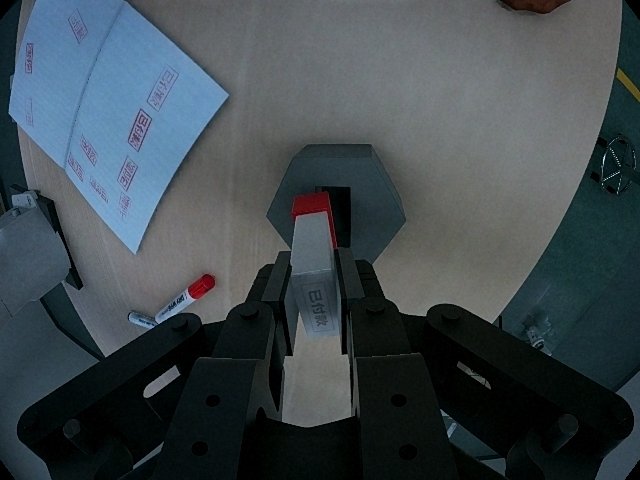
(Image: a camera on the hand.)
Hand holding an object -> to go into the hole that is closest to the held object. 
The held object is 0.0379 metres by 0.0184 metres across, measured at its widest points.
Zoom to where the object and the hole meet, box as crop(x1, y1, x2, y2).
crop(180, 120, 400, 340)
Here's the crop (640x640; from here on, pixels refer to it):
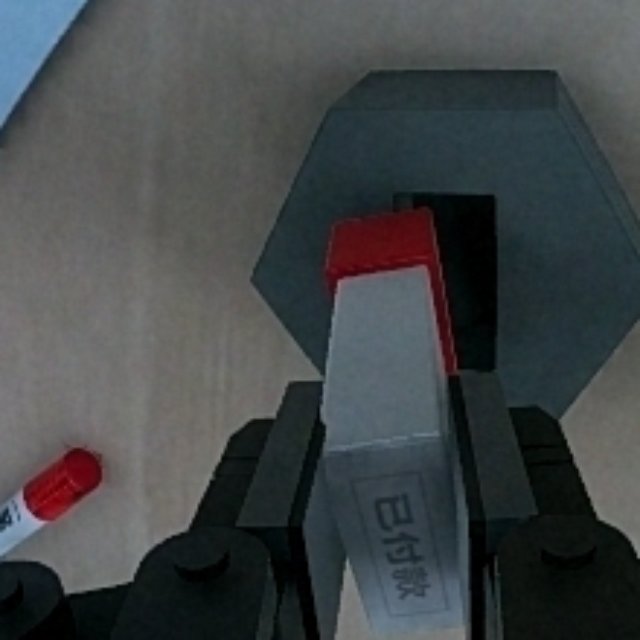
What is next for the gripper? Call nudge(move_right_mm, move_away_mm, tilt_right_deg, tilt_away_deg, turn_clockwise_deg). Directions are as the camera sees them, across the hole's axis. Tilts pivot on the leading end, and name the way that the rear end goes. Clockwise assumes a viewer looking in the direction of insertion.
nudge(7.9, -3.9, -10, 4, 7)
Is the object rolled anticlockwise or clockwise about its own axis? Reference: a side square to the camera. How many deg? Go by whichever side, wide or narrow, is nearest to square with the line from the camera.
9 degrees anticlockwise
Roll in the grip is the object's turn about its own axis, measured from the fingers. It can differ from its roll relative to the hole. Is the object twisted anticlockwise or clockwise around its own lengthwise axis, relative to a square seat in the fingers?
Anticlockwise
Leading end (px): [398, 303]
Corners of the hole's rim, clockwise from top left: [392, 192], [496, 194], [496, 371], [403, 367]
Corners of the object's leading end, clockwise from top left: [332, 221], [430, 205], [458, 376], [370, 389]
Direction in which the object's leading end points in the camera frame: [-0.02, -0.51, 0.86]
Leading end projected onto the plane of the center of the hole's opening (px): [403, 289]
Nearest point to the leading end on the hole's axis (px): [443, 299]
